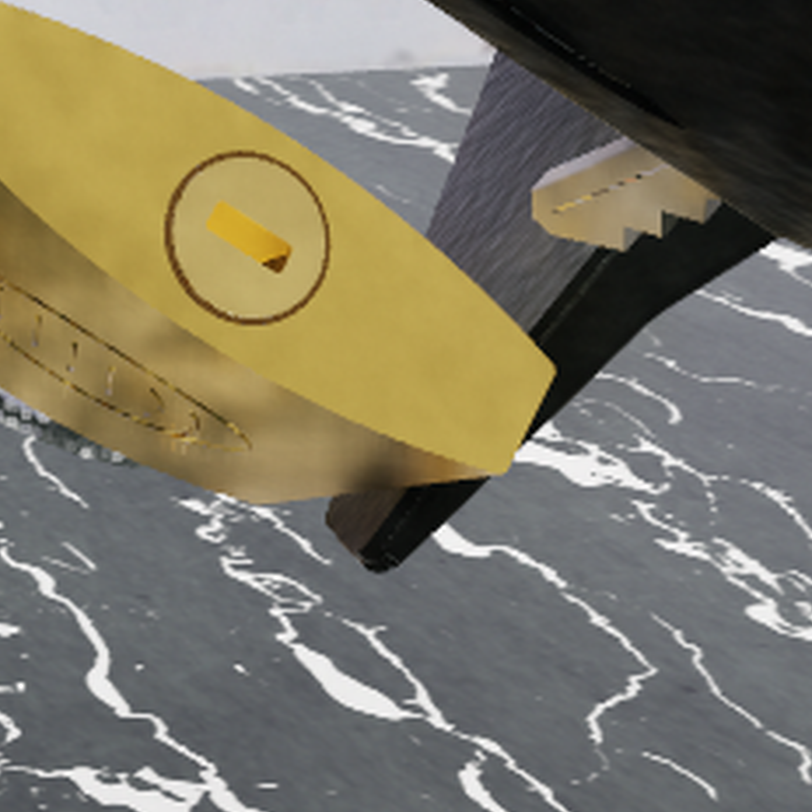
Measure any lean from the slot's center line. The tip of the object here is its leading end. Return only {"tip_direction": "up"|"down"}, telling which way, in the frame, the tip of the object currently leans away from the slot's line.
{"tip_direction": "down"}

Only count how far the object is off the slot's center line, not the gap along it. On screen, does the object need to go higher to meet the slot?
Yes

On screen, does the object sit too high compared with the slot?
No

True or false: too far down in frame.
True

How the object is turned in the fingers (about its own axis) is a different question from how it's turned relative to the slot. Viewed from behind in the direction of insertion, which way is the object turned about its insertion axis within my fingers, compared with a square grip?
Clockwise

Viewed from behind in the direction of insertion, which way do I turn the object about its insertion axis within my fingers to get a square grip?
Anticlockwise

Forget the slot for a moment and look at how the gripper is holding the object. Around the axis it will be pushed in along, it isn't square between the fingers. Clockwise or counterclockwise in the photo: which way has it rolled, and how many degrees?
clockwise, 9.9 degrees

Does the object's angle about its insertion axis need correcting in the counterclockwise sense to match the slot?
Yes.

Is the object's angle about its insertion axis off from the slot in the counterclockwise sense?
No.

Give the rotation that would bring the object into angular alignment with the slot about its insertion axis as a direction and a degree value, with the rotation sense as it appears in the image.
anticlockwise 11.2 deg
